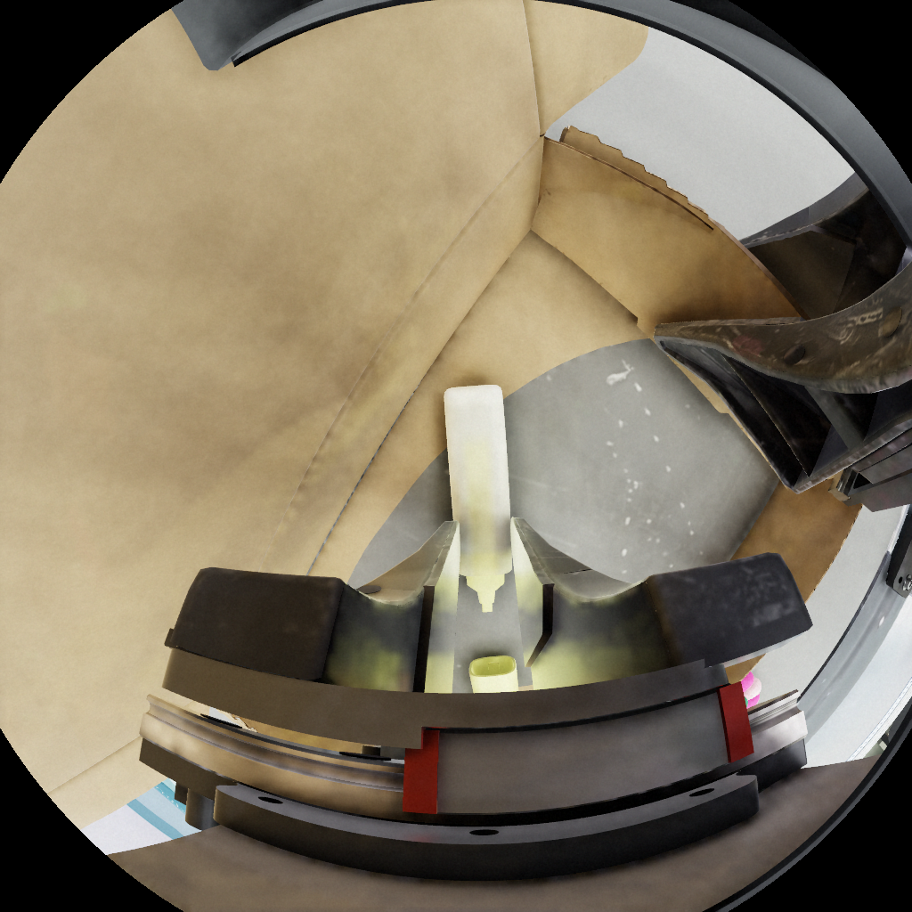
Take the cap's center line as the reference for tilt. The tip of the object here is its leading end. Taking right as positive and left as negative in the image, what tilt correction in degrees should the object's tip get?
4°
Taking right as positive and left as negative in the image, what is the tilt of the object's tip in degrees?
-4°
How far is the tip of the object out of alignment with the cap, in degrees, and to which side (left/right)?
4 degrees, left
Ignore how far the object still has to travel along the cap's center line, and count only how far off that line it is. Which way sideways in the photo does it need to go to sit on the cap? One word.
left
